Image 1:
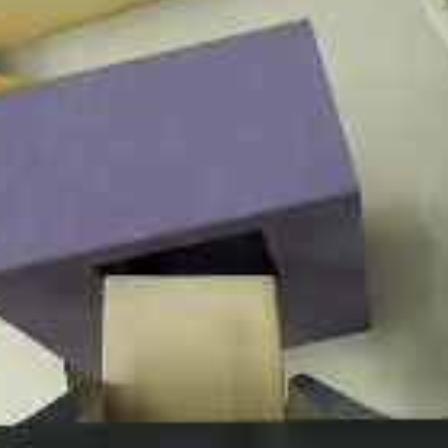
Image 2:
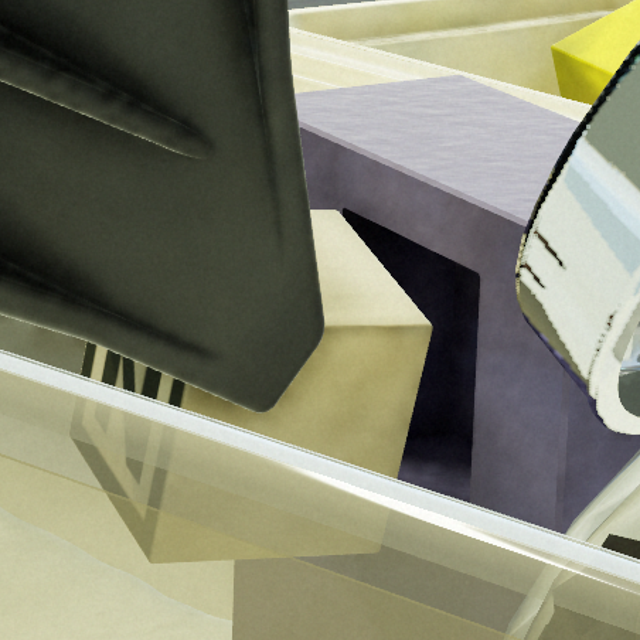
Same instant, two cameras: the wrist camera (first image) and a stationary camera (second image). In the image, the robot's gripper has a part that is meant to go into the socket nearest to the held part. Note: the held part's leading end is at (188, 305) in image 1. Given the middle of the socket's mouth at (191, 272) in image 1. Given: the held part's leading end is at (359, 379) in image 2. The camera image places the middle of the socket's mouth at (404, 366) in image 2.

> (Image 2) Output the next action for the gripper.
Swing the part's rear end 7° down in the image and 5° toward the camera, pivoting on its leading end. Roll it 12° counterclockwise, as seen from its rear end. Move the part 0.7 mm up in the image and 2.2 mm toward the camera. Then slide it straight in.
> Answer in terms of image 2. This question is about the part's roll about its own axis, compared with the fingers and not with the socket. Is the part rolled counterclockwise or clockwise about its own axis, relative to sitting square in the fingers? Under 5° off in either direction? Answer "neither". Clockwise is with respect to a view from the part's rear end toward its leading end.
neither
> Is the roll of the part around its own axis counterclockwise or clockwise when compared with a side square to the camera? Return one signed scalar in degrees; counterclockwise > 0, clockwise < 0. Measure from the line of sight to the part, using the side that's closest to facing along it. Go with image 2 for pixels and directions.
-30
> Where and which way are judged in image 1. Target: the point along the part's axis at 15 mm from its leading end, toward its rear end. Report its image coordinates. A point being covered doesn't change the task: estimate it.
(190, 398)
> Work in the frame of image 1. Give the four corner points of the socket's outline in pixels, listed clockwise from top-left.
(91, 266), (260, 228), (279, 277), (133, 309)
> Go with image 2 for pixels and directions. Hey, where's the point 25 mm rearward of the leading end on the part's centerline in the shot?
(165, 383)
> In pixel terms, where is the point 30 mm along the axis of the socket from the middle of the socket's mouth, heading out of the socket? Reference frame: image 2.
(184, 402)
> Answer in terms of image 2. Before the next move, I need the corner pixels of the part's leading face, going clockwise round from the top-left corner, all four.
(338, 208), (436, 323), (381, 554), (289, 430)
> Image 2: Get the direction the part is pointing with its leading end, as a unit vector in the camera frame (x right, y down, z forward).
[0.88, 0.00, 0.47]
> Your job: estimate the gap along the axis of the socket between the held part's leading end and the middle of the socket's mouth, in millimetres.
5.0 mm
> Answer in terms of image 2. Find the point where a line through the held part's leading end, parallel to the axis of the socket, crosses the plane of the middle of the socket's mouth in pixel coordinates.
(395, 373)
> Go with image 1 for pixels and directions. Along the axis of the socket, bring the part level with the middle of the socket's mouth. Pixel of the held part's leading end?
(183, 276)
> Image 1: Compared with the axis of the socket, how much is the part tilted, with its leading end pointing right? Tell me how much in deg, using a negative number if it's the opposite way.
8
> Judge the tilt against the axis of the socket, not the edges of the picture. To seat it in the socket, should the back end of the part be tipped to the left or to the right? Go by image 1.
right
